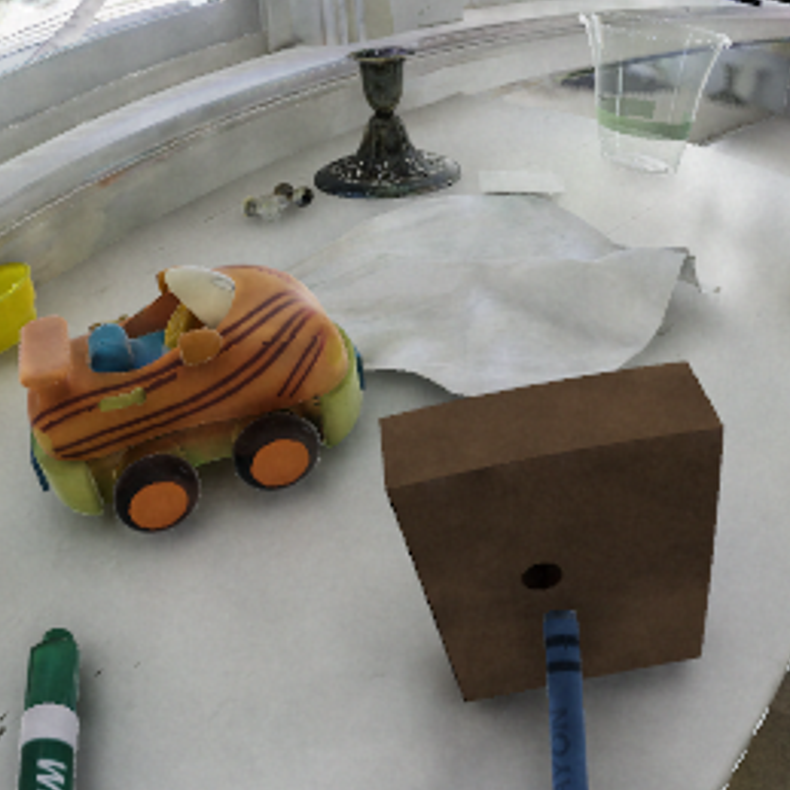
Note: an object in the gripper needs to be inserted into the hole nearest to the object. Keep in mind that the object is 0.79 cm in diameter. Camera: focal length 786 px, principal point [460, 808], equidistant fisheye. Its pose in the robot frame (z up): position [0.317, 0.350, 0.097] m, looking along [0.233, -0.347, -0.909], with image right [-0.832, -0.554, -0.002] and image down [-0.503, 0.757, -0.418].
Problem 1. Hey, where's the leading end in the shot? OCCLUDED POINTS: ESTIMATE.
[559, 612]
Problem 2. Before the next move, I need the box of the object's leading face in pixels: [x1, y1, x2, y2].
[543, 608, 576, 617]
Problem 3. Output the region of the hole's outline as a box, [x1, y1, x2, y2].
[521, 562, 562, 590]
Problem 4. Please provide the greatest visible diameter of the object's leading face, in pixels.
33 px
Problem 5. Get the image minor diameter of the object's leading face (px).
9 px
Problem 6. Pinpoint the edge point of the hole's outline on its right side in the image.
[562, 572]
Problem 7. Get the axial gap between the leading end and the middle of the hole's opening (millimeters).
5 mm
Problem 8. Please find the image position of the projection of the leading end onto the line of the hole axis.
[546, 593]
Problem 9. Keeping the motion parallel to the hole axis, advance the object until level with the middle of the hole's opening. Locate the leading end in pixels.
[555, 596]
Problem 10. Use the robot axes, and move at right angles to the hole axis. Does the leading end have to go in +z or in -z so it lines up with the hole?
+z
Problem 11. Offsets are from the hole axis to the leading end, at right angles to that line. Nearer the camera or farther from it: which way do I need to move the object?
Nearer the camera.
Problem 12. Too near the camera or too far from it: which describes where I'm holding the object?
Too far from it.
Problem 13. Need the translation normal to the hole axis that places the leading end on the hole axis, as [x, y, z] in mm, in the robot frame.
[2.8, 2.4, 7.2]
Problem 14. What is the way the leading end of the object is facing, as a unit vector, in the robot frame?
[0.55, -0.75, 0.38]
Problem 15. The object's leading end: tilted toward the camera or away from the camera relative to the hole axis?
toward
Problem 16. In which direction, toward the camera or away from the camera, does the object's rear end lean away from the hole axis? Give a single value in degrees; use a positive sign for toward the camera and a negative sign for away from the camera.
-21
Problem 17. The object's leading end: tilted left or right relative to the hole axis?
right
